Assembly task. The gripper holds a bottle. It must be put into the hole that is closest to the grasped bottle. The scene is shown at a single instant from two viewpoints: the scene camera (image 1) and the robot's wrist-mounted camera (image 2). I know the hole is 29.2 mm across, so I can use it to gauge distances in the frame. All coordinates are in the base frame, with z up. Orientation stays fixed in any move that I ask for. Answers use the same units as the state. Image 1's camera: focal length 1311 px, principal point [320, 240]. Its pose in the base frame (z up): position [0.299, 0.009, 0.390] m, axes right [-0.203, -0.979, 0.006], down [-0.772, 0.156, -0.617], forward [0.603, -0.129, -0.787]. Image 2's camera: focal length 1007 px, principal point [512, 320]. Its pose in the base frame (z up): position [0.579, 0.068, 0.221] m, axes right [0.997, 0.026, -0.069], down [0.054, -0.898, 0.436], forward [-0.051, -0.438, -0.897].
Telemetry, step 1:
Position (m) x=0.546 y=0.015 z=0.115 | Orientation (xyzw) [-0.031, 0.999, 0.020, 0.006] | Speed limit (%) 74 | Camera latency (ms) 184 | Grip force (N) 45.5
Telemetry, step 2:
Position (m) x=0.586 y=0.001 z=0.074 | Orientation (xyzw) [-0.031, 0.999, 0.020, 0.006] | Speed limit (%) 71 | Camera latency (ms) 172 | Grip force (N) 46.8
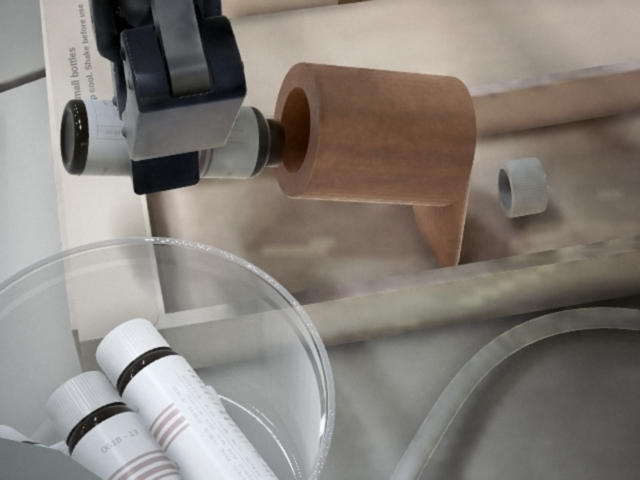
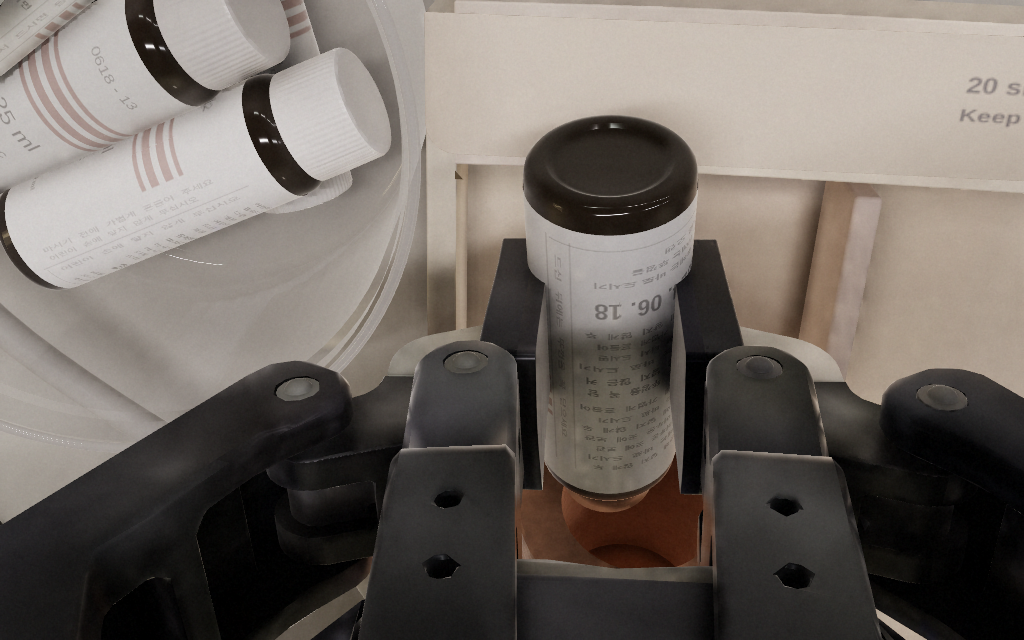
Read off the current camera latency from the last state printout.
172 ms
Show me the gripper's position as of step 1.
x=0.546 y=0.015 z=0.115
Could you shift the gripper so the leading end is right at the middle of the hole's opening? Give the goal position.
x=0.593 y=-0.006 z=0.072
